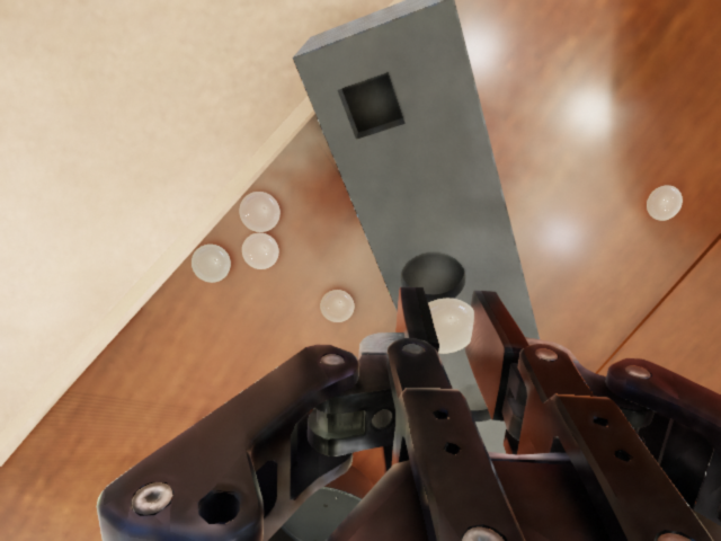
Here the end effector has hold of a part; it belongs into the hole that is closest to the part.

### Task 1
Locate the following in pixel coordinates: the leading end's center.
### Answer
(443, 316)
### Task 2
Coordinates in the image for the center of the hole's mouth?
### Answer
(432, 279)
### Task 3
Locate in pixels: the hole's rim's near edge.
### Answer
(432, 251)
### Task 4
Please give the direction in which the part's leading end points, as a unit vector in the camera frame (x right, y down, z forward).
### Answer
[-0.01, -0.62, 0.79]
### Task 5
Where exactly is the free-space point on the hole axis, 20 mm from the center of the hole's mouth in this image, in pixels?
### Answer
(433, 315)
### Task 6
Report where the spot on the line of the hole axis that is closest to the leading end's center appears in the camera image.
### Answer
(433, 322)
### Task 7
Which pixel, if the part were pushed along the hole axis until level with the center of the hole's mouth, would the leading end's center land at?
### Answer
(442, 273)
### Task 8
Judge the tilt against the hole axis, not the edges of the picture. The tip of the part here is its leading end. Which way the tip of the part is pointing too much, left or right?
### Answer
It points too much to the left.
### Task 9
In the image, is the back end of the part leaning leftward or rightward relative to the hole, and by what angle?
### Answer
Rightward, 6°
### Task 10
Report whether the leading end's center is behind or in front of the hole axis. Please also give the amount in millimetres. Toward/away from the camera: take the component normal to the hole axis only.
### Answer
in front, 2 mm
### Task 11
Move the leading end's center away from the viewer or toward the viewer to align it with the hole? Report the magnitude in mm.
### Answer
away, 2 mm
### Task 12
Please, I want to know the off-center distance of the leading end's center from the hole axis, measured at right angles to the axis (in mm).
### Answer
4 mm
